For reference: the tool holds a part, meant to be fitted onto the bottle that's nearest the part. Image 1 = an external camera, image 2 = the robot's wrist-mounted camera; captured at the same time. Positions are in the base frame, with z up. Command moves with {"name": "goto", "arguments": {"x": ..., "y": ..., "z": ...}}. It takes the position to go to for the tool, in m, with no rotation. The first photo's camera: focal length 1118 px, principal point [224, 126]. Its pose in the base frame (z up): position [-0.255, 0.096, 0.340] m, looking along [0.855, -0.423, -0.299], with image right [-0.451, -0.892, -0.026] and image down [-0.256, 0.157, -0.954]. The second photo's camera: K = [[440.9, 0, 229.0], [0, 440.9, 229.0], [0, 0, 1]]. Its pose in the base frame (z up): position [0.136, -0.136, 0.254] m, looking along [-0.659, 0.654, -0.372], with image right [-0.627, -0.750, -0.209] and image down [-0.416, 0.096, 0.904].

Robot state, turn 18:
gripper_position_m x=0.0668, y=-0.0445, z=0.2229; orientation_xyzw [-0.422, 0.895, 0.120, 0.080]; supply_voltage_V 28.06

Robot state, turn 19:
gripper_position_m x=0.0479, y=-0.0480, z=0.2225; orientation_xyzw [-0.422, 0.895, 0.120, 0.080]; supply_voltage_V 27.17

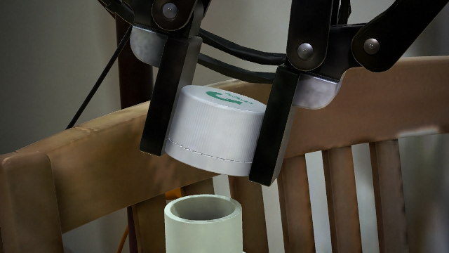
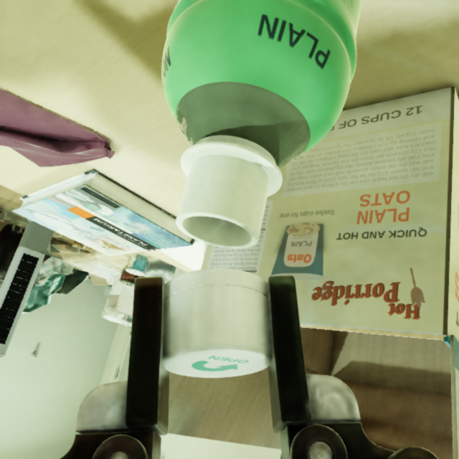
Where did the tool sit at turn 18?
x=0.0668, y=-0.0445, z=0.2229
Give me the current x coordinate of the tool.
0.0479 m
